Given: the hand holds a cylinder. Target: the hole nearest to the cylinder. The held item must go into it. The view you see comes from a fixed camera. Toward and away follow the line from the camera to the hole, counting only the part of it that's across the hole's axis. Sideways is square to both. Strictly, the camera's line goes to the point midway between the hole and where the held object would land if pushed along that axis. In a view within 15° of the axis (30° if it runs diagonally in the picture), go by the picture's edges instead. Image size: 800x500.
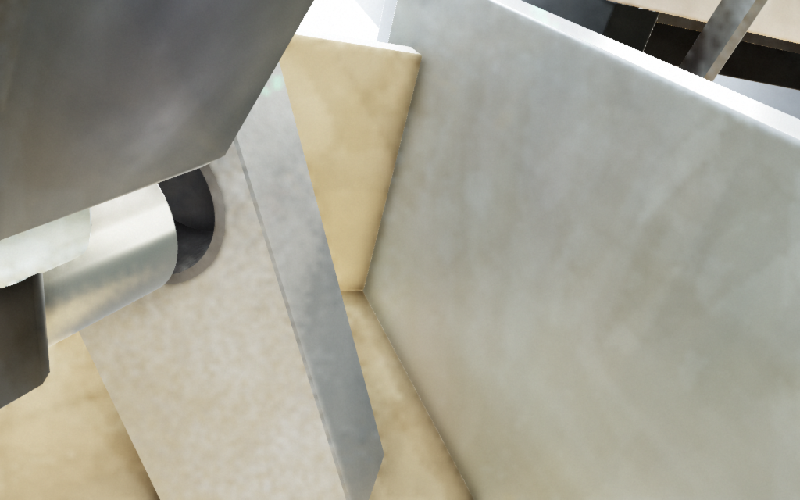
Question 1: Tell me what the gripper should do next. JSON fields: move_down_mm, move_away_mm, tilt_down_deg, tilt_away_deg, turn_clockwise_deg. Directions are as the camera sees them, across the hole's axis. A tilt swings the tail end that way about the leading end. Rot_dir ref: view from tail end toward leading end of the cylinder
{"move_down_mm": -1.3, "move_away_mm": -1.6, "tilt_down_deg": 9, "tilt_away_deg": -11, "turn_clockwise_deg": 0}
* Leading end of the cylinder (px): (117,217)
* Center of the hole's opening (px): (135,199)
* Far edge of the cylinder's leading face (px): (80,242)
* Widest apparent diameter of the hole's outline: 182 px
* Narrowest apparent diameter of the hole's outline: 132 px
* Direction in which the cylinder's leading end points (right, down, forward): [0.45, -0.37, 0.81]
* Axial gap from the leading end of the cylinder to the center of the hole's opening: 5.0 mm
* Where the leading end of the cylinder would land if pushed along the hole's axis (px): (133,208)
